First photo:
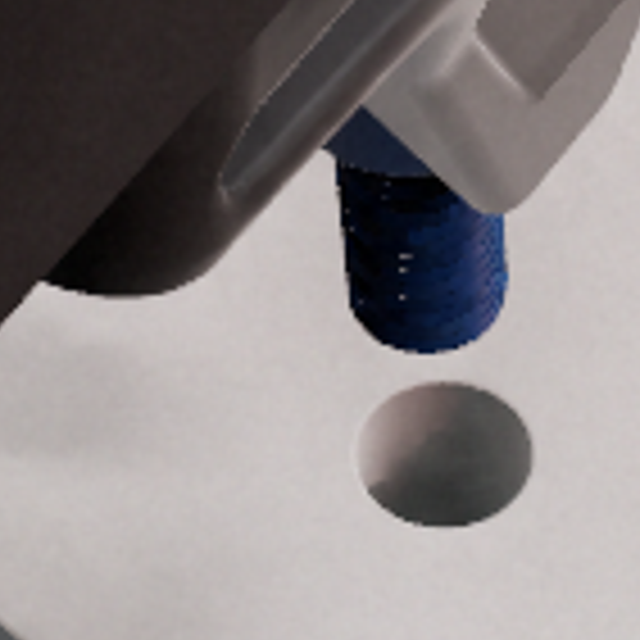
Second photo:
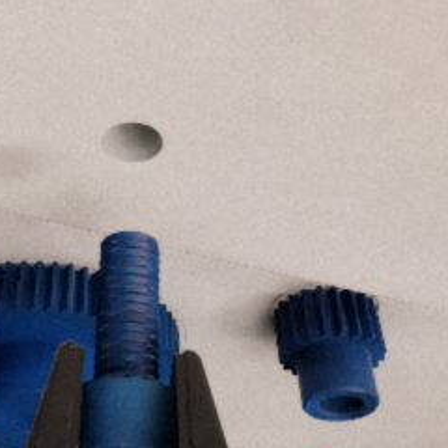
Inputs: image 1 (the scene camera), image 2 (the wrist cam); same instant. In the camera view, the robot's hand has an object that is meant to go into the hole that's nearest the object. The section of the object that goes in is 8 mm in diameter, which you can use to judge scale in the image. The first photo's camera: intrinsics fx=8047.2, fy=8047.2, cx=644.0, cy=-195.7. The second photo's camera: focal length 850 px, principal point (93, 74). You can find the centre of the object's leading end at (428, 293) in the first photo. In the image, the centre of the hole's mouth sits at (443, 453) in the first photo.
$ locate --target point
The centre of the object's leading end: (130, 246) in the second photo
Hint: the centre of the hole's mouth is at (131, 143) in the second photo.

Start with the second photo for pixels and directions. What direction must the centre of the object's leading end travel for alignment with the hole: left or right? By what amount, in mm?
0.1 mm right
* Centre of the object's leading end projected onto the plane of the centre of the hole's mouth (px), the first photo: (427, 479)

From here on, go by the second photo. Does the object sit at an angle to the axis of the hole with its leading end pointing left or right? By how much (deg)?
1° right

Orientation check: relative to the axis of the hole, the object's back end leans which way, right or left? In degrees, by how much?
1° left
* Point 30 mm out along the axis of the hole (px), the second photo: (130, 331)
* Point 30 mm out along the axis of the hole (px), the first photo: (445, 104)
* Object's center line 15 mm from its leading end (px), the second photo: (127, 354)
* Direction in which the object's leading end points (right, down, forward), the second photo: [0.05, -0.76, 0.65]
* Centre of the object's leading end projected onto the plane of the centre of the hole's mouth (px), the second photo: (130, 151)

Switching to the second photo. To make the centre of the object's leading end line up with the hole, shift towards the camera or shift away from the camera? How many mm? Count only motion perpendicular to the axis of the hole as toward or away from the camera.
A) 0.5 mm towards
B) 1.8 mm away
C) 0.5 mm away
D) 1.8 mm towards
D

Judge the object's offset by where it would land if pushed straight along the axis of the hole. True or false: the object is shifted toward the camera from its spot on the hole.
False
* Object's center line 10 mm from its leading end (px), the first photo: (419, 184)
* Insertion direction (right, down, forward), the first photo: [-0.02, 0.63, 0.77]

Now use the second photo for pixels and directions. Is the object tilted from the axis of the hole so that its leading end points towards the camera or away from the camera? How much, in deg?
4° towards

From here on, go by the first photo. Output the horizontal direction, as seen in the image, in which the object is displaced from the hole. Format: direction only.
left

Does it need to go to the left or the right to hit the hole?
right
